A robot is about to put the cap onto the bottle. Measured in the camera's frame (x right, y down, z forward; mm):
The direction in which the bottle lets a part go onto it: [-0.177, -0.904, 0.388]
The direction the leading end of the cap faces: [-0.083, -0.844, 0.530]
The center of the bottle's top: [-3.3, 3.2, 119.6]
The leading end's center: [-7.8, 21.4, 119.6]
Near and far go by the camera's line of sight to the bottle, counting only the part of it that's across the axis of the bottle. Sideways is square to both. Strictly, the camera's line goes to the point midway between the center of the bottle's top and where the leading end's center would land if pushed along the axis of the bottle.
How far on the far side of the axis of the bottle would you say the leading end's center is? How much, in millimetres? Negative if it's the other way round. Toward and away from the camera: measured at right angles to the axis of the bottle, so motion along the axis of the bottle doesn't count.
7.0

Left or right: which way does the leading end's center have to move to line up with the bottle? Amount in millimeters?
Right, 7.4 mm

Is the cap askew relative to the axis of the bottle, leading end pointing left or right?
Right

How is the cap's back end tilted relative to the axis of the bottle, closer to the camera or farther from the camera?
Closer
